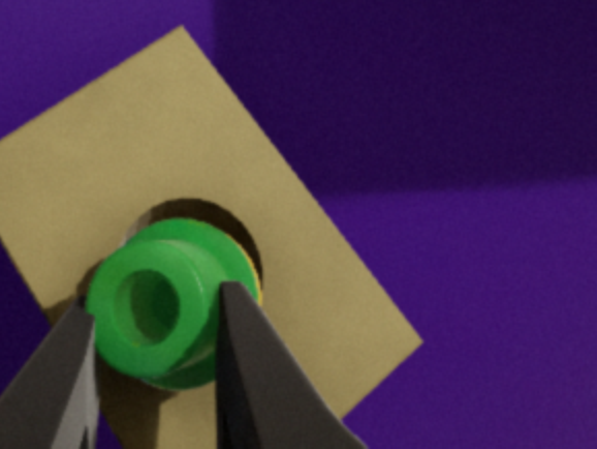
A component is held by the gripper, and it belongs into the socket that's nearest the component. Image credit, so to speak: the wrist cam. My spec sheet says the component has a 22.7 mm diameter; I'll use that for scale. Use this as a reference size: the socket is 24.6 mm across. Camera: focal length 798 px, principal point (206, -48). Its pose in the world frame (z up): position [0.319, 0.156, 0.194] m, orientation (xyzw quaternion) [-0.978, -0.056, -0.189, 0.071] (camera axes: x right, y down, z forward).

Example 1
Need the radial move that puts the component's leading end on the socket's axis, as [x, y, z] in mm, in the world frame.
[0.3, 3.8, -1.4]
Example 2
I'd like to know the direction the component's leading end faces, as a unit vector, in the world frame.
[0.52, -0.20, -0.83]
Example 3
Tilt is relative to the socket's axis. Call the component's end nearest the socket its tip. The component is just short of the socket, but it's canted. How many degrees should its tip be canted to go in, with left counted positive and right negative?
+15°
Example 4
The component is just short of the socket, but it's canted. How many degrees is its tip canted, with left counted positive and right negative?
-15°
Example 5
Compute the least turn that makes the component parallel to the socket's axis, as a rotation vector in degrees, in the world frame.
[-6, 13, -7]
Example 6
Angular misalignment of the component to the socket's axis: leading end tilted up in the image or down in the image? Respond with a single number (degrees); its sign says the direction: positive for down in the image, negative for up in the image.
-7
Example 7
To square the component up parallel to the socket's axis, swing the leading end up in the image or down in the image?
down
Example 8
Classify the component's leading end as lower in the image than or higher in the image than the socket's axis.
lower
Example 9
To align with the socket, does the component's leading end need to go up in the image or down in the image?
up
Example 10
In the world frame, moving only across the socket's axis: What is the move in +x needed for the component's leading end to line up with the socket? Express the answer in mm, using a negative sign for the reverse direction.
0.3
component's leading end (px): (189, 299)
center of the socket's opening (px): (188, 275)
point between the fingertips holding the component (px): (158, 328)
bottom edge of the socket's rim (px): (187, 360)
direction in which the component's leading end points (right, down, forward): [0.15, 0.36, 0.92]
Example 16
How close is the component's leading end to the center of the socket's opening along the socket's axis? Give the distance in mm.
Hard to tell from nearly end-on: probably 2 to 17 mm. A look from the side would settle it.
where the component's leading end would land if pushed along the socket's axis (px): (187, 302)
